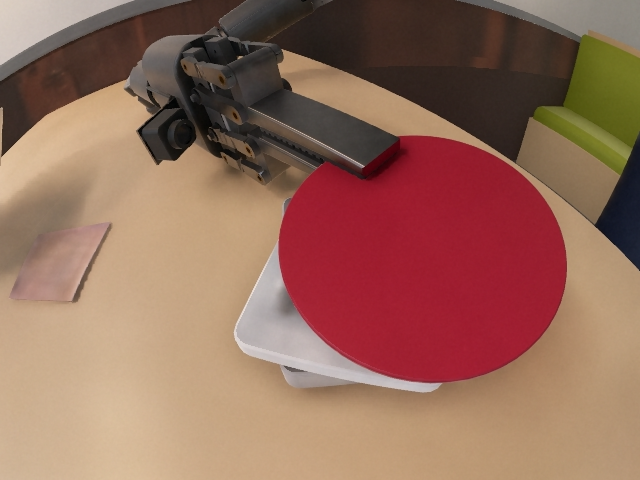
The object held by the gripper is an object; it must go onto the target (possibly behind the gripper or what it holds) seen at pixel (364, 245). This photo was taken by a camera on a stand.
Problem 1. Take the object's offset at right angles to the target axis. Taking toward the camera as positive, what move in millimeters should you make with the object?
-2.6 mm
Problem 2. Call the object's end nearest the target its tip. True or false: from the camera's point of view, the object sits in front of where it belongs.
True
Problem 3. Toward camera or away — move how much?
2.6 mm away from the camera.
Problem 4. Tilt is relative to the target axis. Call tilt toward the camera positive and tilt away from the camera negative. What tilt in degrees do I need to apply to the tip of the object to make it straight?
+11°
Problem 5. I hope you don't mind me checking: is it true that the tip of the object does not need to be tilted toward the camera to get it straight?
No
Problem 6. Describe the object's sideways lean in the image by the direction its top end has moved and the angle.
Left, 4°
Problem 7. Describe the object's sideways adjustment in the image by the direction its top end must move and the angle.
Right, 4°
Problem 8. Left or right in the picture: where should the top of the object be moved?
Right
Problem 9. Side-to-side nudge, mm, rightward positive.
-20.0 mm
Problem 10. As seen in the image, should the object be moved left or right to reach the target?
Left
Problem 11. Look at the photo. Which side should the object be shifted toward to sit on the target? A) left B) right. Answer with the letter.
A
